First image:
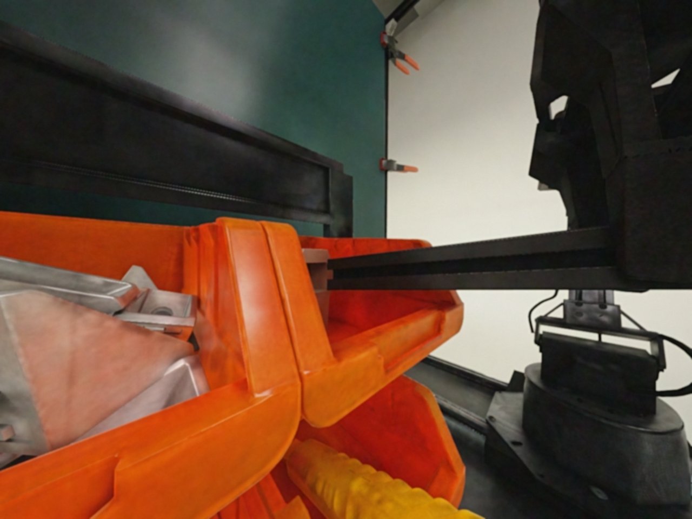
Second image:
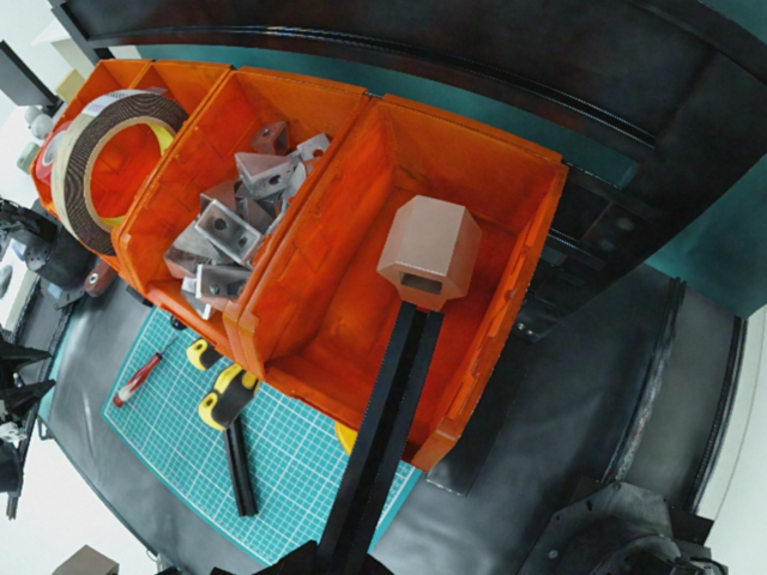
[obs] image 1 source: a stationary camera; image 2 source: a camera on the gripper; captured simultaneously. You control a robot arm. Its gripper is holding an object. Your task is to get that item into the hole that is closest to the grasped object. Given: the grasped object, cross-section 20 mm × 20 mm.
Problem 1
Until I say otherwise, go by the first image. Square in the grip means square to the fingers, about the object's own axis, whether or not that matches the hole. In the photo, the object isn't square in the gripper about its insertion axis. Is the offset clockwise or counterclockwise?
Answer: Counterclockwise
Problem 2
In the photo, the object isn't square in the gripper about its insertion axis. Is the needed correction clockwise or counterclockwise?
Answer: Clockwise
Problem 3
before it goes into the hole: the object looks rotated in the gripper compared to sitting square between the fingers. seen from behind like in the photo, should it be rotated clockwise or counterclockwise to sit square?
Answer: clockwise
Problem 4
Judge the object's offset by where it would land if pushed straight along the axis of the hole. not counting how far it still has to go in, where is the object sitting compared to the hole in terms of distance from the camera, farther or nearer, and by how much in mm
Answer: farther, 4.0 mm
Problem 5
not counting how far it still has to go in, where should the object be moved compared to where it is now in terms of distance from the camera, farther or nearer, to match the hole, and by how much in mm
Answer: nearer, 4.0 mm
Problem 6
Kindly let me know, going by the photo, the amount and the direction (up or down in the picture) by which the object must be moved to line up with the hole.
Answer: Down, 2.8 mm
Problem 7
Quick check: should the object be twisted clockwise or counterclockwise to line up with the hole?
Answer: counterclockwise
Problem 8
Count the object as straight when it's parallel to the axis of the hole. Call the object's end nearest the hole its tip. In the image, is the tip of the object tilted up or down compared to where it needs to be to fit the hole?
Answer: down
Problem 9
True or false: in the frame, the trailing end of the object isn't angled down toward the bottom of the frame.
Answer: True
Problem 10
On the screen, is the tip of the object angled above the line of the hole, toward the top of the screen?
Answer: No
